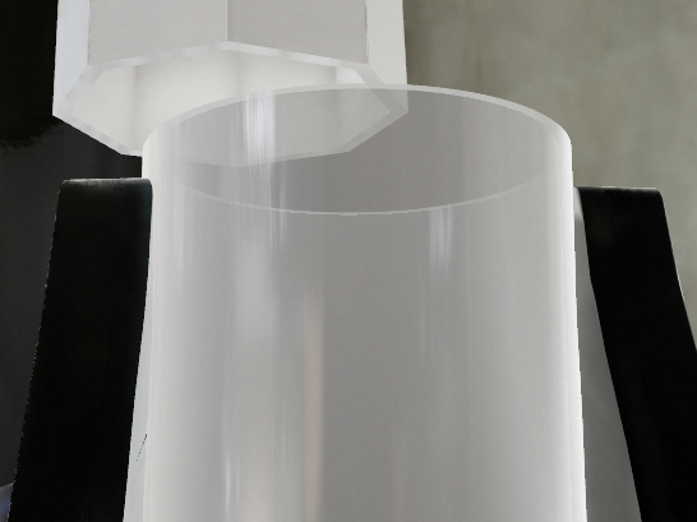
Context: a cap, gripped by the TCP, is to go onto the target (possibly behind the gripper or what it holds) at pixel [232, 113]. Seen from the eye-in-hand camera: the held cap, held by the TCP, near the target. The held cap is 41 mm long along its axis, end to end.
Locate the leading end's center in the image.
(357, 160)
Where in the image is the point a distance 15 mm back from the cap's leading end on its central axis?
(360, 337)
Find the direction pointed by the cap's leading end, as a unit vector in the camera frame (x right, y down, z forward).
[-0.02, -0.95, 0.31]
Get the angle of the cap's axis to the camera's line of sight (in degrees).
72
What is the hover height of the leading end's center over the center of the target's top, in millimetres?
5
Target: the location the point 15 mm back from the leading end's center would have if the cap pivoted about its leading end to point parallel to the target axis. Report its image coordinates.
(364, 337)
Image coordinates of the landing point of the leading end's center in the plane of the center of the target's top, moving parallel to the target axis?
(355, 109)
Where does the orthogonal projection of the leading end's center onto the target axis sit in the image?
(232, 165)
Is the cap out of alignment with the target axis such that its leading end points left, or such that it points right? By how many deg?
1 deg right
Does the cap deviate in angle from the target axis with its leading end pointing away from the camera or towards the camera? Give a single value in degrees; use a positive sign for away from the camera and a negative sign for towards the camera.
0
